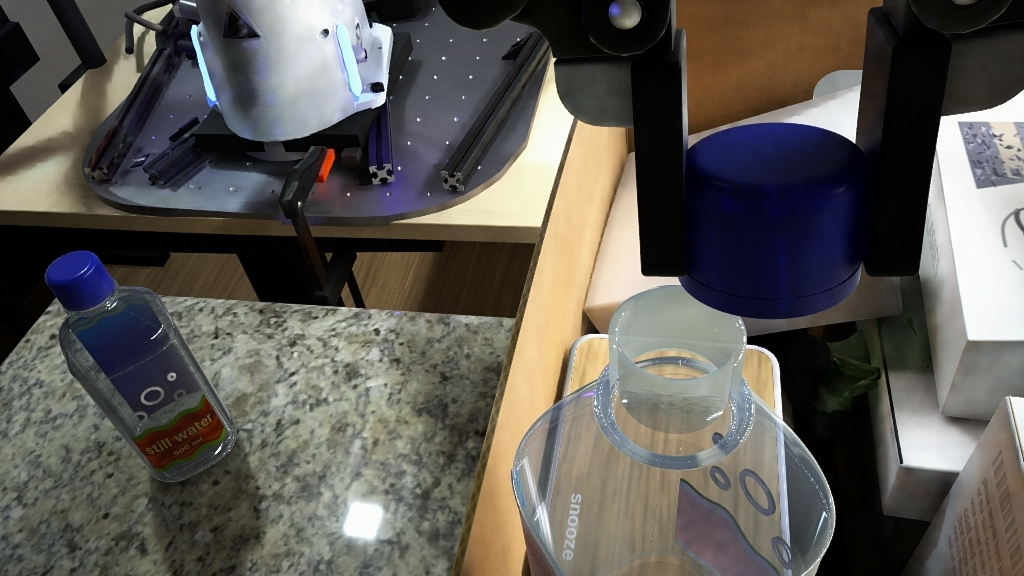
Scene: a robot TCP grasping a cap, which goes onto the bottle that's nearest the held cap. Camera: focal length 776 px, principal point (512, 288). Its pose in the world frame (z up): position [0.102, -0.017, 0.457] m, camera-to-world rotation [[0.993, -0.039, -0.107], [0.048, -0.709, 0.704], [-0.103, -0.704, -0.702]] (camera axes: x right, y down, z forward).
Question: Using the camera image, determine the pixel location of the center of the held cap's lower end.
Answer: (765, 269)
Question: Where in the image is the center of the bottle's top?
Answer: (676, 332)
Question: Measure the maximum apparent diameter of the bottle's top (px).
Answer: 139 px
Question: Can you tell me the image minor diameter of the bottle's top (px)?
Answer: 101 px
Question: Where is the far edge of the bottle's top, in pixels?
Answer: (684, 285)
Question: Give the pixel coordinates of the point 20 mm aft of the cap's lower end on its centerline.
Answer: (769, 164)
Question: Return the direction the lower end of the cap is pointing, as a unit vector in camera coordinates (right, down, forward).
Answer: [0.14, 0.83, 0.54]
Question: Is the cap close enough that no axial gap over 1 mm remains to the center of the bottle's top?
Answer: No
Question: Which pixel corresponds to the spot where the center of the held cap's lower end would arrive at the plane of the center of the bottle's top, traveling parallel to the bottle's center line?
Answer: (756, 317)
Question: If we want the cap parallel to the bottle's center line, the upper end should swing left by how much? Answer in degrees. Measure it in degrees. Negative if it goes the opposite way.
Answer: -5
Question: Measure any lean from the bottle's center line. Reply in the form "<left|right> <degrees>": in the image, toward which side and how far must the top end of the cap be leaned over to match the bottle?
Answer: right 5
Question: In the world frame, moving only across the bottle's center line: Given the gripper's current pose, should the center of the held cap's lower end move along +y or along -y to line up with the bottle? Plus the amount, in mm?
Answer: -y, 3 mm
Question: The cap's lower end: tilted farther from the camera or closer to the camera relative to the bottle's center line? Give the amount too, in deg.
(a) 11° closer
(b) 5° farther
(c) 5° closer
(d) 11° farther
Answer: a
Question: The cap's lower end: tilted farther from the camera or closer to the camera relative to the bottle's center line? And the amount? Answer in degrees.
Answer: Closer, 11°
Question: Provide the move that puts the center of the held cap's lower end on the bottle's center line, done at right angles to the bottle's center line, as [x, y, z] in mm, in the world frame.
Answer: [-15.1, -3.2, 0.0]
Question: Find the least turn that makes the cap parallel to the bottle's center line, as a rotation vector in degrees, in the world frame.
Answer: [12, 3, 0]
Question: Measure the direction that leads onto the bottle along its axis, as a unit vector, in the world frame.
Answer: [0.00, 0.00, -1.00]
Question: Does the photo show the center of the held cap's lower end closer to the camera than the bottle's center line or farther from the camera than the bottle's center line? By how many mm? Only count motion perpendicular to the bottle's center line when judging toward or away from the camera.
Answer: Farther, 6 mm
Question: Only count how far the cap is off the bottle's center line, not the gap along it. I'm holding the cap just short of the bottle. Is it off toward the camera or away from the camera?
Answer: It's off away from the camera.
